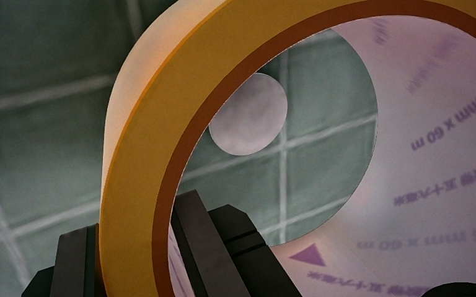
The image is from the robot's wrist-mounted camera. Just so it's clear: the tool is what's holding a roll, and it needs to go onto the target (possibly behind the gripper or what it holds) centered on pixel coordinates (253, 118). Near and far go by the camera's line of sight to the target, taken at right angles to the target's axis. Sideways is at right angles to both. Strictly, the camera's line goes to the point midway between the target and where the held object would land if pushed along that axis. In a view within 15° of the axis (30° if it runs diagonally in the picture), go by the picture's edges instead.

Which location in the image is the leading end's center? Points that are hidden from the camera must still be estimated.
[269, 140]
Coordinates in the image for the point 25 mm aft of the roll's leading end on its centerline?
[304, 169]
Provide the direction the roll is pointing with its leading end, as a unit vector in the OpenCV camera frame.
[-0.27, -0.31, 0.91]
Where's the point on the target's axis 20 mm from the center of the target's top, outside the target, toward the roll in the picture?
[288, 145]
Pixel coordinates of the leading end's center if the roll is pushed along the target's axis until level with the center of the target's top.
[249, 123]
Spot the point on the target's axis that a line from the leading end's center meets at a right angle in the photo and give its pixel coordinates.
[274, 135]
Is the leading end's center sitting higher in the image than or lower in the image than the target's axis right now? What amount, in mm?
2.2 mm lower
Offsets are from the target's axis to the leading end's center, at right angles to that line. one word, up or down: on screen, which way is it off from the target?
down
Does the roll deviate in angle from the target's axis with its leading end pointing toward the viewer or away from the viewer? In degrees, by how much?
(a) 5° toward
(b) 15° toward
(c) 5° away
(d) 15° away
d
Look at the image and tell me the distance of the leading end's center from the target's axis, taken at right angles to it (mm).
2.2
